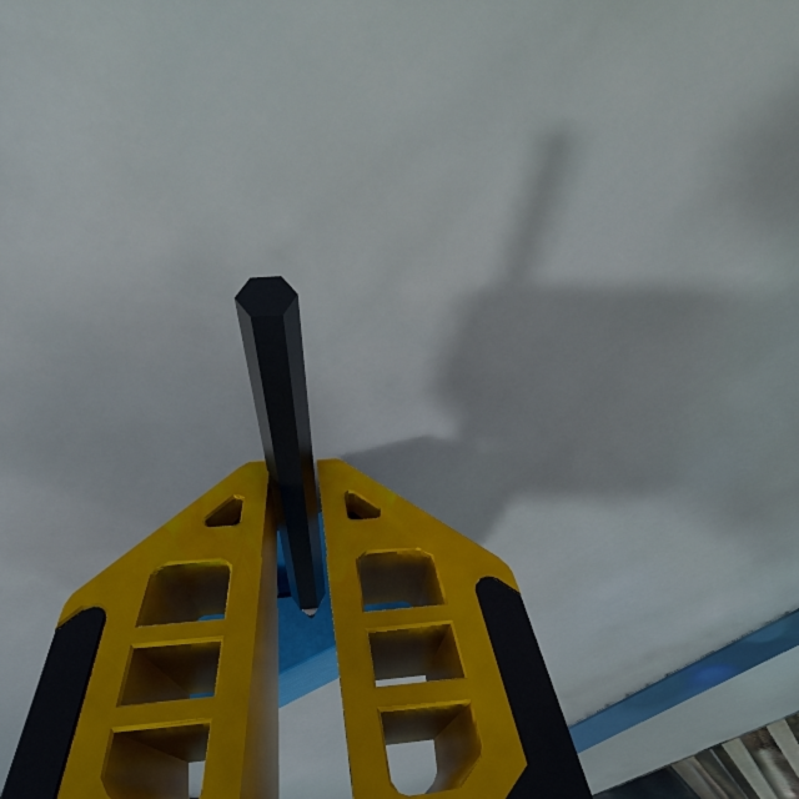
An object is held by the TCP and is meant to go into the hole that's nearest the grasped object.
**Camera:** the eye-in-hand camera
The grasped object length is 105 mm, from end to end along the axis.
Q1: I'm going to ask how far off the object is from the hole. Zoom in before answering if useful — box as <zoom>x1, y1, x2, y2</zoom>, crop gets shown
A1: <zoom>240, 570, 430, 760</zoom>
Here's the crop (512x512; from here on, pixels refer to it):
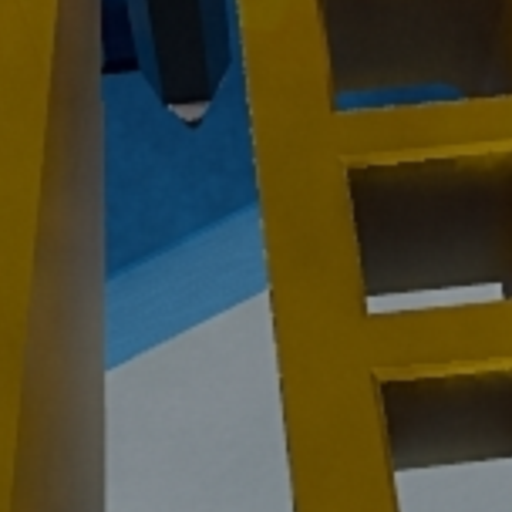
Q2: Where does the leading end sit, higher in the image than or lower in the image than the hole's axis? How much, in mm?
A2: Lower, 10.0 mm
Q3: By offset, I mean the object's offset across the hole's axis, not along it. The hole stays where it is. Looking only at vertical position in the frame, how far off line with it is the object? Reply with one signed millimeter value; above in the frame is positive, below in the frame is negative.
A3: -10.0 mm
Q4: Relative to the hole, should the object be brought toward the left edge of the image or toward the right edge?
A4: It should be brought toward the left edge.
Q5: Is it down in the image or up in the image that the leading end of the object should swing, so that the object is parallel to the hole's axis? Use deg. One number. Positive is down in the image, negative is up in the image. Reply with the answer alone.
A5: -7
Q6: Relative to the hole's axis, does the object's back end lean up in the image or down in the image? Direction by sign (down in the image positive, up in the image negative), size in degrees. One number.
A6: -7
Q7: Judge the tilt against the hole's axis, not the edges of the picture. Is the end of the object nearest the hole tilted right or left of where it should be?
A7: right
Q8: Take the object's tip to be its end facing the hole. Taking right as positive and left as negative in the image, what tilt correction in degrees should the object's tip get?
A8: -2°
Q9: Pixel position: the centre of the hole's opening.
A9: [118, 24]
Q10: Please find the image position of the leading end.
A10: [193, 123]
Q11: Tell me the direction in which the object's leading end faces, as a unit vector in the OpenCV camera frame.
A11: [-0.05, 0.60, 0.80]
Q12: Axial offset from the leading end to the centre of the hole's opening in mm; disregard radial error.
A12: 5.4 mm
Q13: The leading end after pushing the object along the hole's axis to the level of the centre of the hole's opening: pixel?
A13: [195, 137]
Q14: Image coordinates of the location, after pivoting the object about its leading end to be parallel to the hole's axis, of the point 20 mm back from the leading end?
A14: [188, 61]
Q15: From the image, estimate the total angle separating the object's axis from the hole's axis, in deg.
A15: 7°
